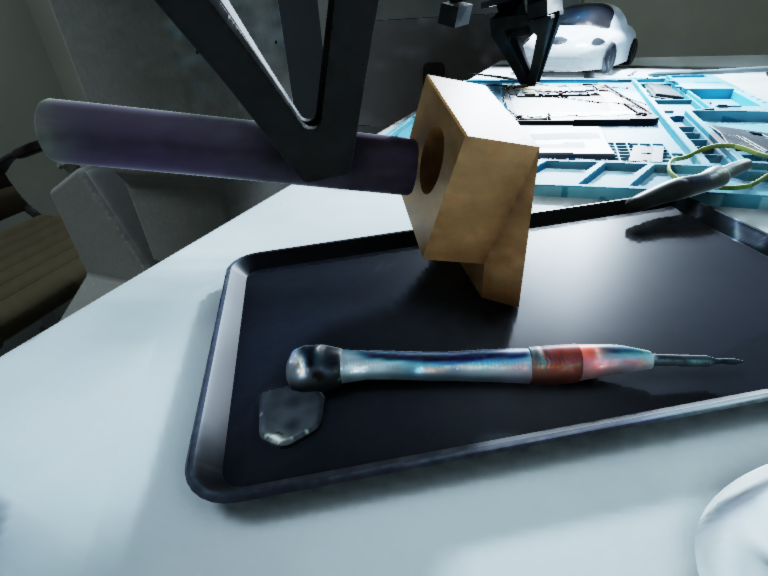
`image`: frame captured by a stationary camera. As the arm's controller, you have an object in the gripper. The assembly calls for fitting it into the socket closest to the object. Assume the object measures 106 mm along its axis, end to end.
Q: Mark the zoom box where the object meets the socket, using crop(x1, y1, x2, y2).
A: crop(180, 30, 520, 370)
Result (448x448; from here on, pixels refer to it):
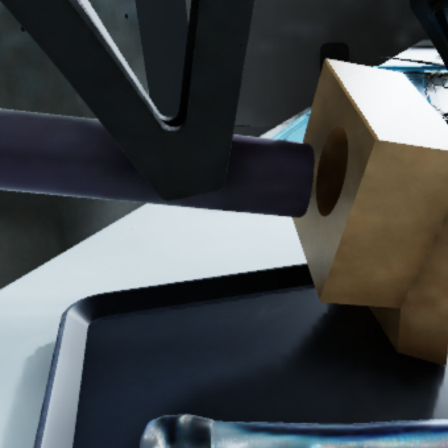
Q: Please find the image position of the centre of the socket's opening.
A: (331, 172)
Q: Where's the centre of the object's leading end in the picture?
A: (307, 181)
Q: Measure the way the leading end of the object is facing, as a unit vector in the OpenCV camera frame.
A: [0.99, 0.06, 0.13]
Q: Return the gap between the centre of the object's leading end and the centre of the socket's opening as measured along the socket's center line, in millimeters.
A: 4.6 mm
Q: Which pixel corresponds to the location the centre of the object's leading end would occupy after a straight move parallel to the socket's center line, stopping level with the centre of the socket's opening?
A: (325, 184)
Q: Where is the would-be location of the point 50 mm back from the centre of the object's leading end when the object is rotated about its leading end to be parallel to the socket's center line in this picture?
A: (91, 153)
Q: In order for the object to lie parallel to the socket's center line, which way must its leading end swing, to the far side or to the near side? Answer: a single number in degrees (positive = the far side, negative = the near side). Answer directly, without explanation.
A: 7
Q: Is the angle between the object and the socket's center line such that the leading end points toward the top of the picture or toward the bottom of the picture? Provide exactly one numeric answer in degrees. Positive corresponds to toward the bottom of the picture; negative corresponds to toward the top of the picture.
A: -2
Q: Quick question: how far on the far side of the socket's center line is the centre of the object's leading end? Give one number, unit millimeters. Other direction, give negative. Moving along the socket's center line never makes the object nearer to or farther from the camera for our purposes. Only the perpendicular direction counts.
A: 2.9
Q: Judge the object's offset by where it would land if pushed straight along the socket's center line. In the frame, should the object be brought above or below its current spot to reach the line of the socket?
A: Above
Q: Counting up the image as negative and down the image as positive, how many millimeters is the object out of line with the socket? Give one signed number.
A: +2.8 mm
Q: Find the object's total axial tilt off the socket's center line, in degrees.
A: 8 deg
